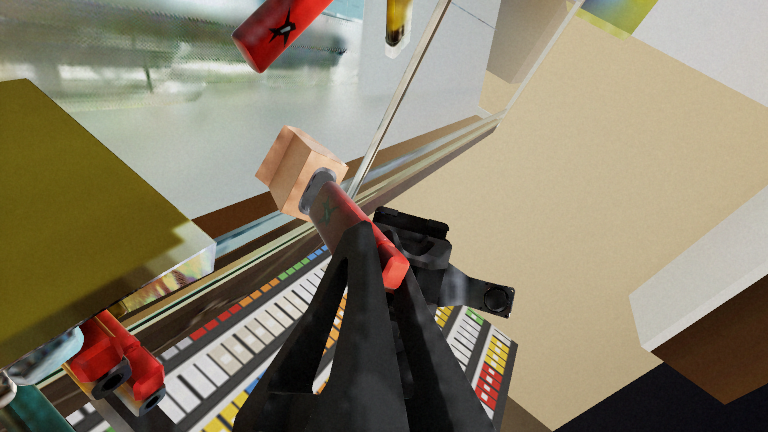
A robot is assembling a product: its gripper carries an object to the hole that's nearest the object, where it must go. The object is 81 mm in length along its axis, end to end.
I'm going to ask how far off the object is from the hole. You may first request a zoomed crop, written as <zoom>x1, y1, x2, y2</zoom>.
<zoom>270, 140, 390, 260</zoom>
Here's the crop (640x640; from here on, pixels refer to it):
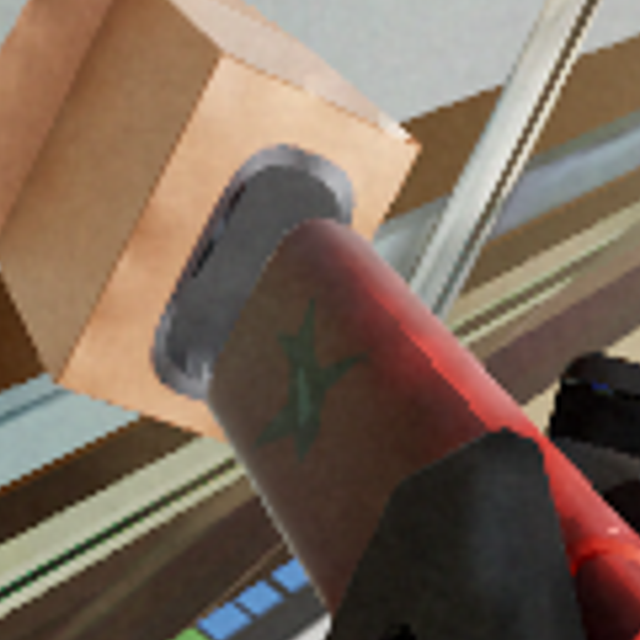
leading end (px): (283, 320)
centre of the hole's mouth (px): (253, 278)
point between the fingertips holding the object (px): (535, 480)
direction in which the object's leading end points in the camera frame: [-0.42, -0.42, 0.81]
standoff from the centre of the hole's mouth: 20.5 mm
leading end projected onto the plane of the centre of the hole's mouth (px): (228, 249)
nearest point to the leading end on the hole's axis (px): (309, 351)
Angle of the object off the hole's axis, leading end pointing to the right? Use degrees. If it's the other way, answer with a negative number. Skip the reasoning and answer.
1
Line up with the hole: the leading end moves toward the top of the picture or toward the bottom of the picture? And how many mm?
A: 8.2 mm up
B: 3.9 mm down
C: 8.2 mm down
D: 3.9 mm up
B
